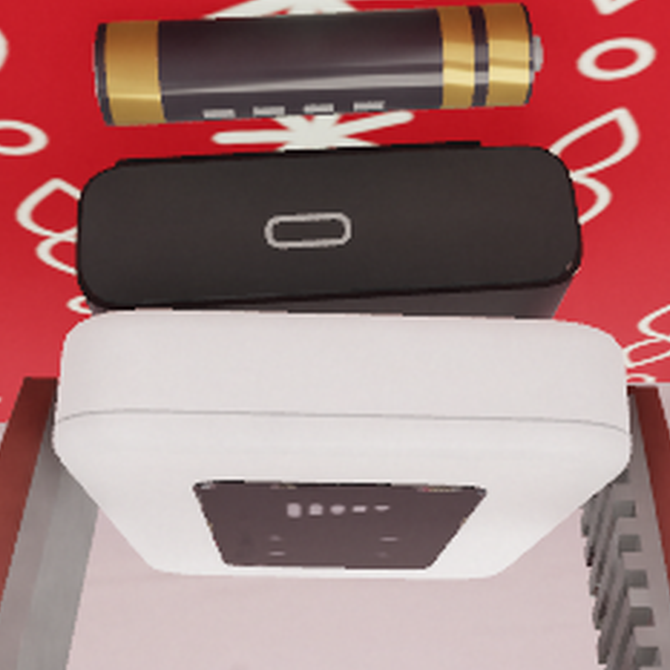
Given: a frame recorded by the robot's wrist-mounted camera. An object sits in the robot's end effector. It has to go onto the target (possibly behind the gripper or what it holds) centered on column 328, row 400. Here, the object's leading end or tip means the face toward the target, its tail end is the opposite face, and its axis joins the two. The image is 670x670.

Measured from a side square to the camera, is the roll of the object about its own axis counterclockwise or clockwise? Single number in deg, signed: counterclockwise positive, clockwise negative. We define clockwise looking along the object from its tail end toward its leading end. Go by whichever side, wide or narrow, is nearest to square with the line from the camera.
-1

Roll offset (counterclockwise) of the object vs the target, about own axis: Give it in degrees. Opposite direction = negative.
-1

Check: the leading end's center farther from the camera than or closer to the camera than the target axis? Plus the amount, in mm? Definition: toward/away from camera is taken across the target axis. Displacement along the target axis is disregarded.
3.4 mm closer

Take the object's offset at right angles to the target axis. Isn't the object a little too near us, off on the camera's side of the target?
Yes

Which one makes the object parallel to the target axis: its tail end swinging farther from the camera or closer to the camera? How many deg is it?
1° closer

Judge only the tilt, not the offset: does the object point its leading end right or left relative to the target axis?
Right

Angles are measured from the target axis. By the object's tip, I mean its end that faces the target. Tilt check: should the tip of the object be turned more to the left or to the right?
left

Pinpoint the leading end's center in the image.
(335, 426)

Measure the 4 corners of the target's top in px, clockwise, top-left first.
(88, 309), (570, 286), (480, 458), (168, 476)

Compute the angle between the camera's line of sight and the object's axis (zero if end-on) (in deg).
76

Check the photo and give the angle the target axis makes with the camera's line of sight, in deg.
74

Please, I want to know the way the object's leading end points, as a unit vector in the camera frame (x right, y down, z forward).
[0.01, -0.92, 0.39]

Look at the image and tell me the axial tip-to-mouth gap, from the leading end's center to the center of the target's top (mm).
4.6

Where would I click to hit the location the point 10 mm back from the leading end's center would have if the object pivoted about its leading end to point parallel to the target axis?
(339, 501)

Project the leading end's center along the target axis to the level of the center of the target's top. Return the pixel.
(333, 393)

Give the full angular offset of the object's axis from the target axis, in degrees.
4
